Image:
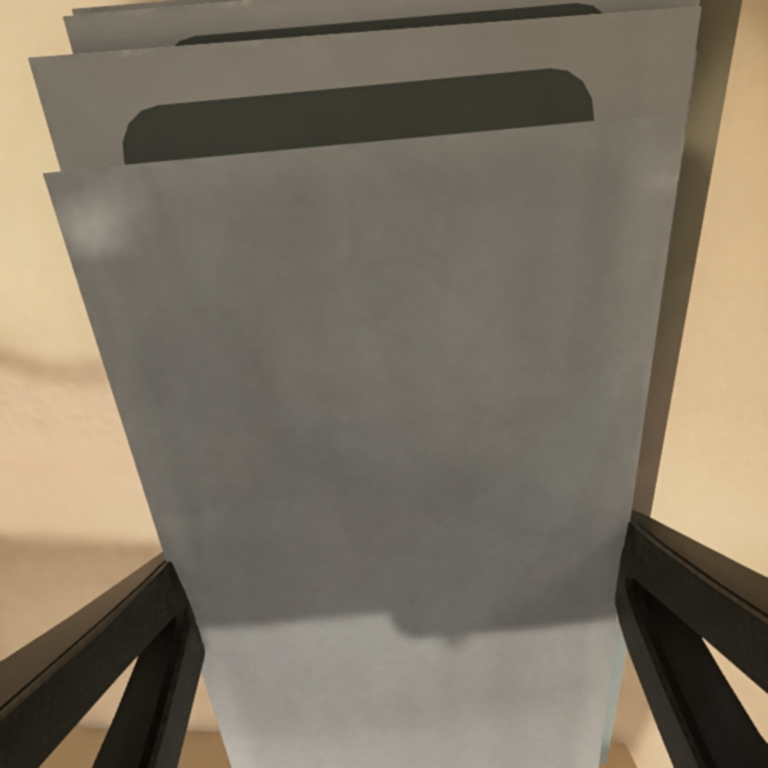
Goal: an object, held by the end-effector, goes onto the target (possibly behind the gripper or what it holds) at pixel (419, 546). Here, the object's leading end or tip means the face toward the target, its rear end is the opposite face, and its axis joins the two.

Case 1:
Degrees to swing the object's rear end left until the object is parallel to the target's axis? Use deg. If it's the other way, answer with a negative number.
0

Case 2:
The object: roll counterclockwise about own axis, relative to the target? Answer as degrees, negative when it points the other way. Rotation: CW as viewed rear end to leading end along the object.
0

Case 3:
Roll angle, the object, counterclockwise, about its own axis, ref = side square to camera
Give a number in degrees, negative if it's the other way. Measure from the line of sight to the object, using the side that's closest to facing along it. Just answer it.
-1

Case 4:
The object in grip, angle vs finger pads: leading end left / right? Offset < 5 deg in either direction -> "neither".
neither

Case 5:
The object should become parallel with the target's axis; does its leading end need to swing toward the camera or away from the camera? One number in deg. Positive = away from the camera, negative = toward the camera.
-1

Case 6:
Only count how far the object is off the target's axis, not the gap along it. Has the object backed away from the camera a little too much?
Yes

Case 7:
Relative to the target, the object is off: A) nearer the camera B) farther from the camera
B
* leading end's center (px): (405, 584)
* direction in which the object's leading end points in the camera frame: [-0.03, -0.37, 0.93]
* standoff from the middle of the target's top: 5.1 mm
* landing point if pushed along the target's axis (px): (403, 564)
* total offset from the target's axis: 5.5 mm
